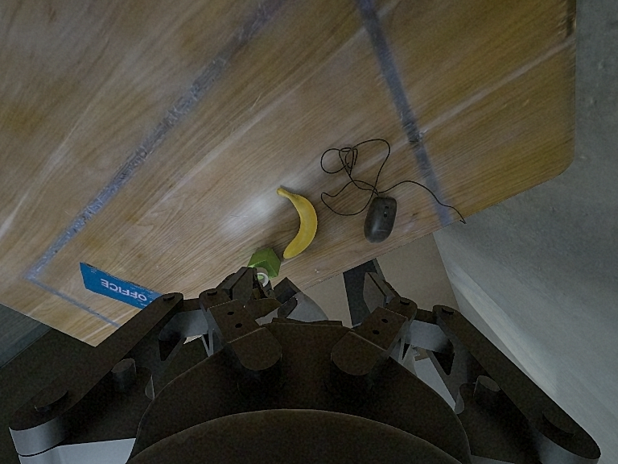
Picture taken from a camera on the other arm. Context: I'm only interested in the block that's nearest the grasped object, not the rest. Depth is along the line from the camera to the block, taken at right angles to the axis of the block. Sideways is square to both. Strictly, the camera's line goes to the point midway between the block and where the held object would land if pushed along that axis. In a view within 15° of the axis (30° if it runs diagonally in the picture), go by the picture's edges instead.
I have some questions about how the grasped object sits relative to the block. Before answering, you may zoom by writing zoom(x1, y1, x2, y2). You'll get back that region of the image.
zoom(210, 220, 310, 320)
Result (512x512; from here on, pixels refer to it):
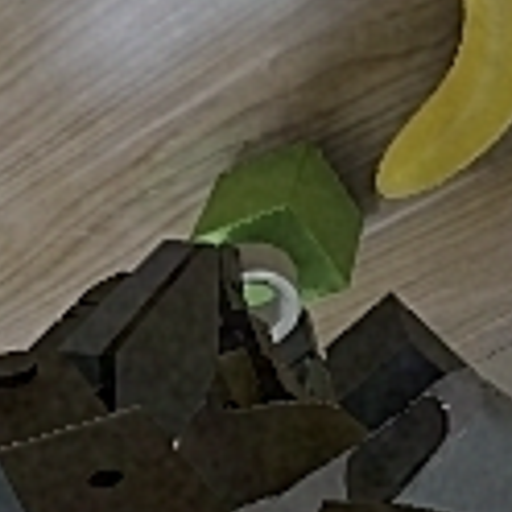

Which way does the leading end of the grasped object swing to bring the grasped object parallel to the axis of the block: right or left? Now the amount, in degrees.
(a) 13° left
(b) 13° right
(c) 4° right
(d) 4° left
b

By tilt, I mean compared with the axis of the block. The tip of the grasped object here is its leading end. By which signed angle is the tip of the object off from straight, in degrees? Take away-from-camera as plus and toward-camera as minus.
+15°

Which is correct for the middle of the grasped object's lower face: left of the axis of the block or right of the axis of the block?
Left

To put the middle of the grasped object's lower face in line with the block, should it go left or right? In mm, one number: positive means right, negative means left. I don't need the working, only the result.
6

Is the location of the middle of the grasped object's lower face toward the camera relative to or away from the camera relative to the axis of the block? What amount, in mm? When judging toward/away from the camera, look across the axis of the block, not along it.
Can't tell exactly from this view: probably between 10 mm toward and 1 mm away. I'd look again from closer, or from another side.

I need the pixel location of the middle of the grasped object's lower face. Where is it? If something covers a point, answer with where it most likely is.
(250, 280)

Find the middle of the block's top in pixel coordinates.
(269, 267)

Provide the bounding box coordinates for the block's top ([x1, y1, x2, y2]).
[185, 205, 350, 323]

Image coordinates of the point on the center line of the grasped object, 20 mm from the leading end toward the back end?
(252, 306)

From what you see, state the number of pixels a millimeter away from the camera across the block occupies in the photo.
1.6

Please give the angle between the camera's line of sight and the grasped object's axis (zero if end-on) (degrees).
33°

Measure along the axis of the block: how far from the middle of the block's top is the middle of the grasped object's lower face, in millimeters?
Unclear at this size: roughly 0 to 31 mm. A closer look would settle it.

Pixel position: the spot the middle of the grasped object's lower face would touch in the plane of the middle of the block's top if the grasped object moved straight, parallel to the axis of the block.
(257, 262)
